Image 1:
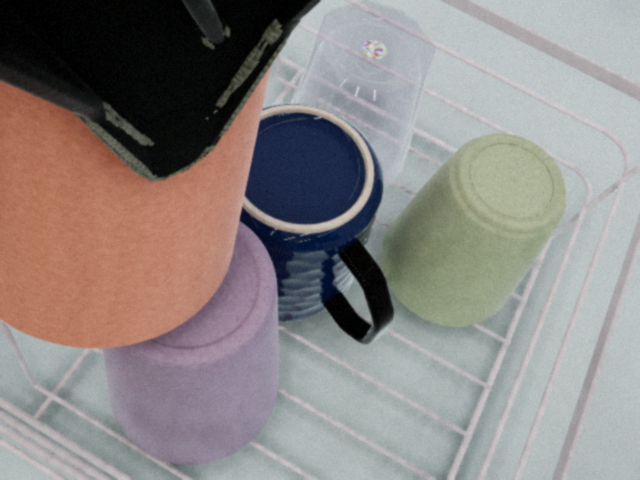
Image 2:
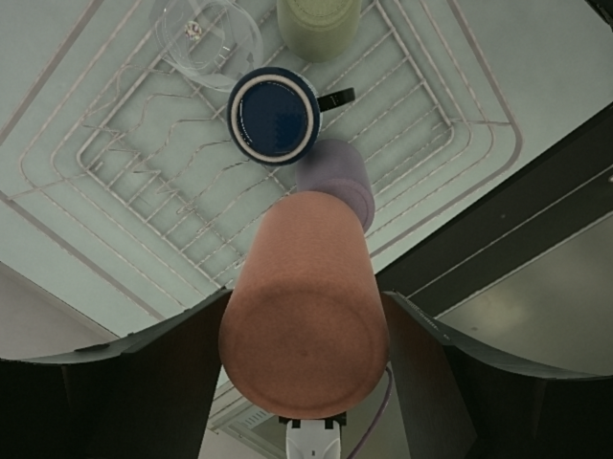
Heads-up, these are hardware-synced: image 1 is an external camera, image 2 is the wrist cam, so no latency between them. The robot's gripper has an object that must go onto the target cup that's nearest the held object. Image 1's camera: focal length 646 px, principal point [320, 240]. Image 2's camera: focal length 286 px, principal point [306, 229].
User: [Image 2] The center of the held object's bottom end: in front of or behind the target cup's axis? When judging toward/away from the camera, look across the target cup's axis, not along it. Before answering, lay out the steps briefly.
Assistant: Image 2: leading end at [310, 244], target cup at [338, 214]
Image 1: leading end at [102, 223], target cup at [188, 280]
Let g be the gap along the axis, d the offset away from image 2's camera, and s the offset to the right in image 2
s ≈ -24.6 mm
In image 2 it looks 19.7 mm out along the axis: 0.38 g + 0.92 d + 0.13 s = 19.7
In image 1 it looks 20.9 mm out along the axis: 0.39 g - 0.29 d - 0.87 s = 20.9
Solving: g = 13.2 mm, d = 19.4 mm
=> Behind

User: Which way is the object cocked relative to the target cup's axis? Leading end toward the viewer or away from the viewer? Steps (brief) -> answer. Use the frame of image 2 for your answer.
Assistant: If it were straight, the object would be seen about 28° from end-on
It's seen about 18° from end-on
Its tail end leans 28 - 18 = 10° toward the viewer, so its leading end points away from the viewer
=> Away
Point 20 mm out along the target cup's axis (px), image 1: [187, 255]
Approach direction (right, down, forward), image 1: [-0.15, 0.45, 0.88]
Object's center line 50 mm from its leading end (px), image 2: [308, 269]
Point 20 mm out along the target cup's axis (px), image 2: [340, 223]
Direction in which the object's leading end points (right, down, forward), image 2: [0.03, -0.26, 0.96]
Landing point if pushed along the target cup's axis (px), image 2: [310, 237]
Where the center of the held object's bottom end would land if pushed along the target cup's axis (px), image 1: [108, 240]
